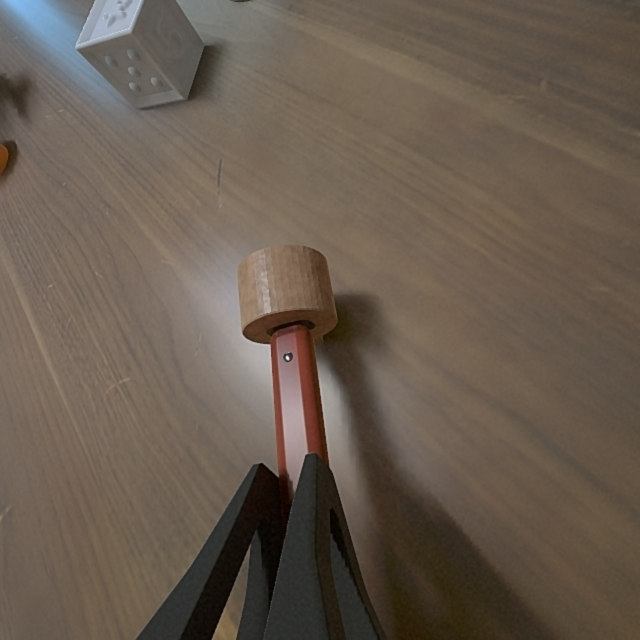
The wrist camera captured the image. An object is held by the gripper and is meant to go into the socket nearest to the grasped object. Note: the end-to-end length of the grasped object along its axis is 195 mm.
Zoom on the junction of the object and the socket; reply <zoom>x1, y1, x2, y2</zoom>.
<zoom>170, 290, 390, 510</zoom>
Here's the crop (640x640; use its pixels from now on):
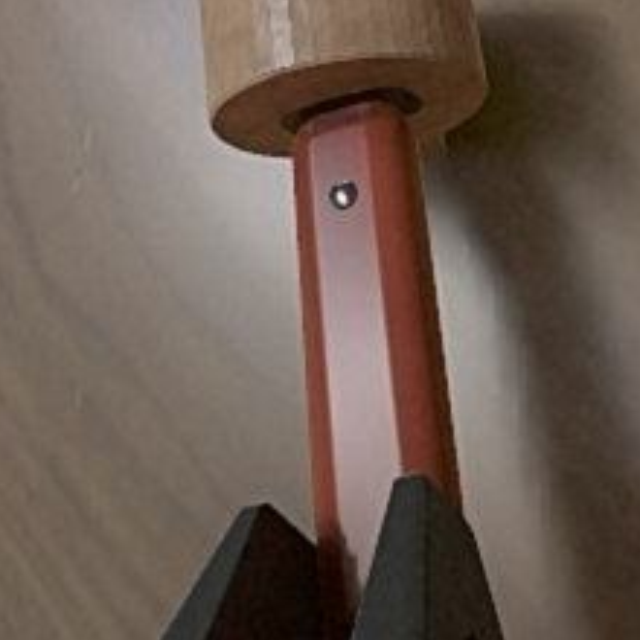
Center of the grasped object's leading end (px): (352, 115)
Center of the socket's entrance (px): (350, 113)
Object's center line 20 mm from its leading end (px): (365, 250)
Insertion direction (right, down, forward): [-0.15, -0.92, 0.36]
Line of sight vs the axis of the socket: 69.7°
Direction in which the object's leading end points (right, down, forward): [-0.12, -0.88, 0.46]
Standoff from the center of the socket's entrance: 0.1 cm
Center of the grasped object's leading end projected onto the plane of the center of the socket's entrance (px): (351, 107)

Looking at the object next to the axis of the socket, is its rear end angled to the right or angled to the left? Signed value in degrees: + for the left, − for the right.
1.8

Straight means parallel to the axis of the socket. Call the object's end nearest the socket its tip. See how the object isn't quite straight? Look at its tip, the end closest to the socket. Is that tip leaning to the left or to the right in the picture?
Right

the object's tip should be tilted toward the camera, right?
yes

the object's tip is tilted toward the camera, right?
no

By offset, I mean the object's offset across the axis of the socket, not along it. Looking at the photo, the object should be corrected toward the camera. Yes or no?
No

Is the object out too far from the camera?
No
